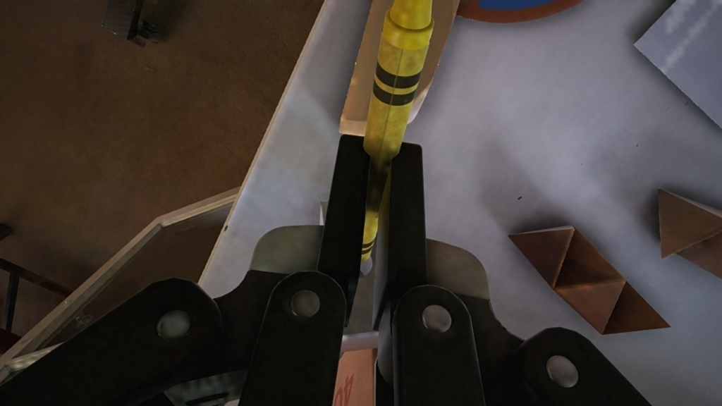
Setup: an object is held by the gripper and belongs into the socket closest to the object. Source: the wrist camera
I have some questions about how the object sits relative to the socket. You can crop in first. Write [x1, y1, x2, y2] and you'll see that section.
[310, 200, 410, 300]
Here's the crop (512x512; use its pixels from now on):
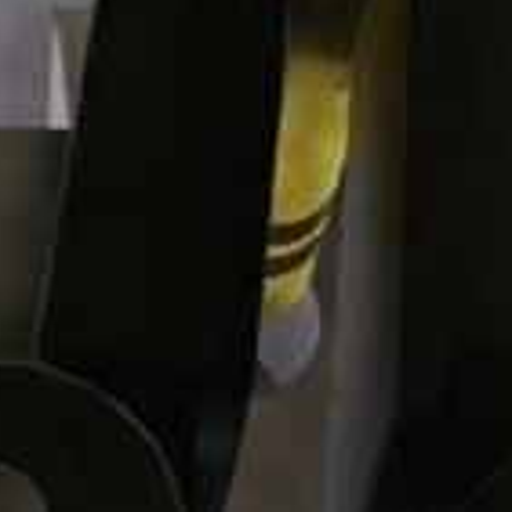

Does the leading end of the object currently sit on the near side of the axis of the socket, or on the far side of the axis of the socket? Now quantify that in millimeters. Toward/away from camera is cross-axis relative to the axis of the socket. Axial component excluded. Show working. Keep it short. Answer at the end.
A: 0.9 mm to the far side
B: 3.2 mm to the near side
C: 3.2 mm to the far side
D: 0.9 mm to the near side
Leading end at [246, 264], socket at [236, 317]
Gap along the axis ≈ 1.1 mm
Pushed straight in, it lands at [244, 271]
Its miss has a component of 46.3 px to the far side
Scale that way ≈ 14.68 px/mm
Offset = 46.3 / 14.68 = 3.2 mm
So: C

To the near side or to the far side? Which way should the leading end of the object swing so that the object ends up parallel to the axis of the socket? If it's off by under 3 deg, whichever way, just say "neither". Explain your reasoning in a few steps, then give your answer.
If it were straight, the object would be seen about 24° from end-on
It's seen about 28° from end-on
Its back end leans 28 - 24 = 4° to the far side, so its leading end points to the near side
So: Far side
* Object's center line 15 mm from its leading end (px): [273, 143]
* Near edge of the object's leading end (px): [231, 321]
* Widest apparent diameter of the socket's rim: 168 px
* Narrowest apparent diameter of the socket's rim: 155 px
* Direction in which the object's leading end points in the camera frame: [-0.11, 0.56, 0.82]
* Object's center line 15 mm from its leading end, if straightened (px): [272, 160]
